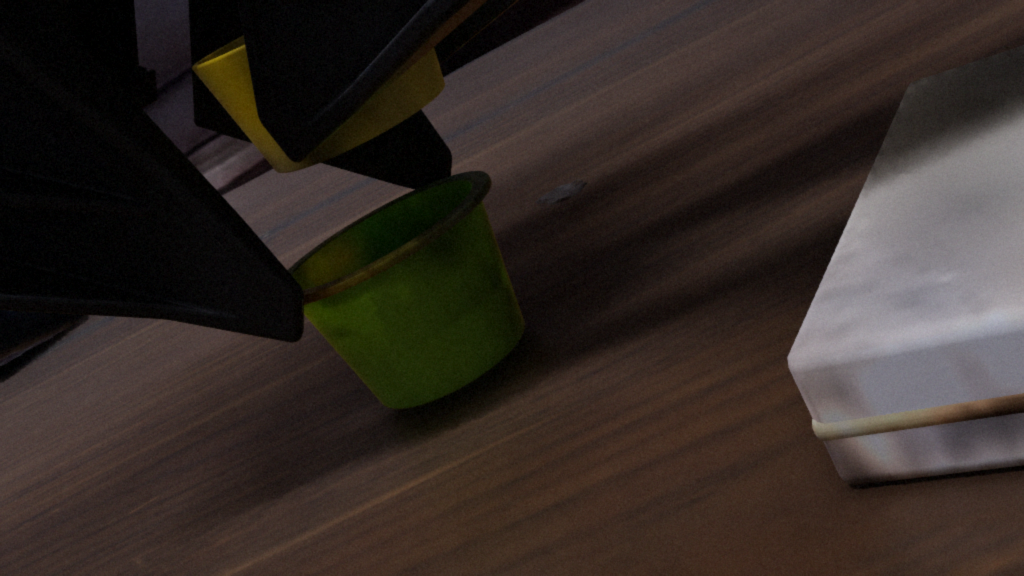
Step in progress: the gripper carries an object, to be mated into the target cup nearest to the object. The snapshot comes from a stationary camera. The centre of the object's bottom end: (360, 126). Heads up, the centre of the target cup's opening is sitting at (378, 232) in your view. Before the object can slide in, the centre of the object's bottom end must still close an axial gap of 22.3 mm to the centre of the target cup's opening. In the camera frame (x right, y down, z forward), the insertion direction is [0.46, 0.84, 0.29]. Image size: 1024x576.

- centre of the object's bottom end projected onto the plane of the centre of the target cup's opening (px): (409, 212)
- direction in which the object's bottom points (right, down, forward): [0.43, 0.84, 0.34]
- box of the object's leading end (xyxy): [275, 81, 445, 174]
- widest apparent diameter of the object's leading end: 192 px
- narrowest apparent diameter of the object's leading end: 30 px

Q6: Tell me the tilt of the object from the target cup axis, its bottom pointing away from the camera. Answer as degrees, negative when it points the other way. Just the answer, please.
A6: 2.6

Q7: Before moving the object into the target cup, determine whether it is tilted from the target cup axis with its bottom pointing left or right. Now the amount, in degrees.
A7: 1.5° left

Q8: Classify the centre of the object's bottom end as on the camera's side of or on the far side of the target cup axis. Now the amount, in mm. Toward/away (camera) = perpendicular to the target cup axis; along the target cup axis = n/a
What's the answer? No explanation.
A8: 3.0 mm to the far side
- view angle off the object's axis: 81.2°
